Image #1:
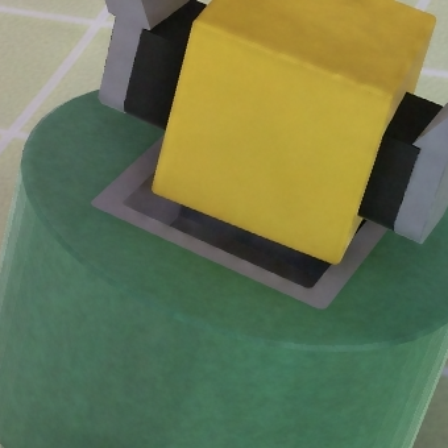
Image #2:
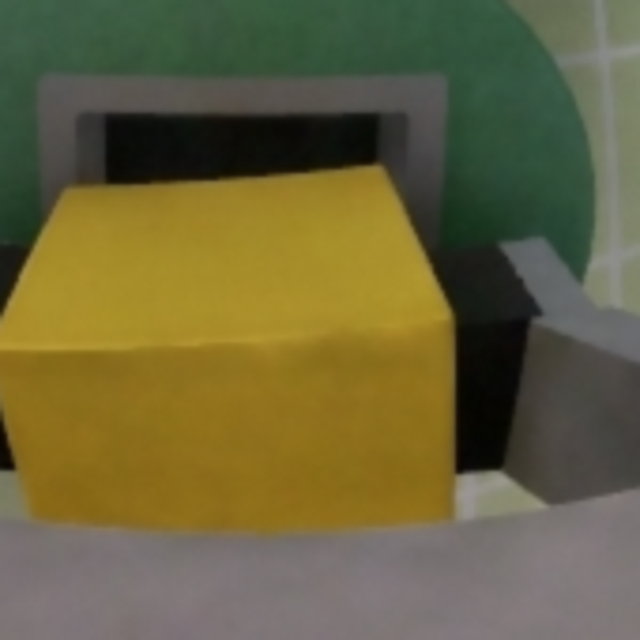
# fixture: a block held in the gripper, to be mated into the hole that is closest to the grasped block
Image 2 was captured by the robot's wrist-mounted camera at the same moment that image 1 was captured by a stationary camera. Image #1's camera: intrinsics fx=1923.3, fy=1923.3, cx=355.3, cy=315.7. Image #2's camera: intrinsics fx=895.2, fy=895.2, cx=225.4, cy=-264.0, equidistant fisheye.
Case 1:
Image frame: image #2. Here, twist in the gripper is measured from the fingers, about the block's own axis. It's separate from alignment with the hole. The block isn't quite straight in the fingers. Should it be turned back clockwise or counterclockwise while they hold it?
It should be turned back clockwise, 6 degrees.
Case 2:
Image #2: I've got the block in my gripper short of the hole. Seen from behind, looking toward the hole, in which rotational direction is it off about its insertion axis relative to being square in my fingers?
Counter-clockwise
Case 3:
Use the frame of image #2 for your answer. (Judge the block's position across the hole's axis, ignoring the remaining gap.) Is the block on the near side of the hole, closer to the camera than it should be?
No
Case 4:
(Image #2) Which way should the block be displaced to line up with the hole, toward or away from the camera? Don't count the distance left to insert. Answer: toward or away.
toward
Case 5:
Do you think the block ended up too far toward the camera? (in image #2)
No
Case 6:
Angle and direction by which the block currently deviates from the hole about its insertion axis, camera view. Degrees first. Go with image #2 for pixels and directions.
5° counterclockwise
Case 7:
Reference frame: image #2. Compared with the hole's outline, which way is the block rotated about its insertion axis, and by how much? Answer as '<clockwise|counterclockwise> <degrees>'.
counterclockwise 5
